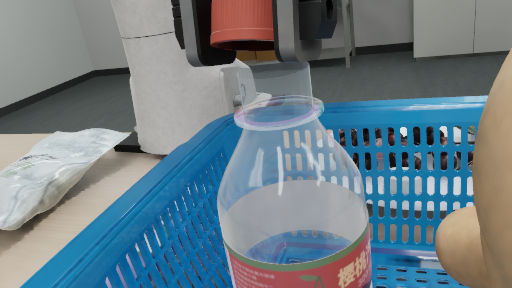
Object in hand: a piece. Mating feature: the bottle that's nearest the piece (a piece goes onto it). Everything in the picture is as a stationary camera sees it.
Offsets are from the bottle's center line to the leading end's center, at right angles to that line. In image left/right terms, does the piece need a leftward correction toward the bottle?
No
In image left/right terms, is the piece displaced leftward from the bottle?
Yes
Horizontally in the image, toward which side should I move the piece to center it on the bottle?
The right.
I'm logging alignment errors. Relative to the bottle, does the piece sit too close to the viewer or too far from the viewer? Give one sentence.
It sits too far from the viewer.
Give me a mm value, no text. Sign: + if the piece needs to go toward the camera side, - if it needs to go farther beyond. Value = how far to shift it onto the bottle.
2.9
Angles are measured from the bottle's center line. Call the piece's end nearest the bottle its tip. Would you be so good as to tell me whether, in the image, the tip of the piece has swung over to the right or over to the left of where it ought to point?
It has swung 8.9° over to the left.
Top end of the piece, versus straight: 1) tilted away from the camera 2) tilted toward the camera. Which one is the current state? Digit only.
1
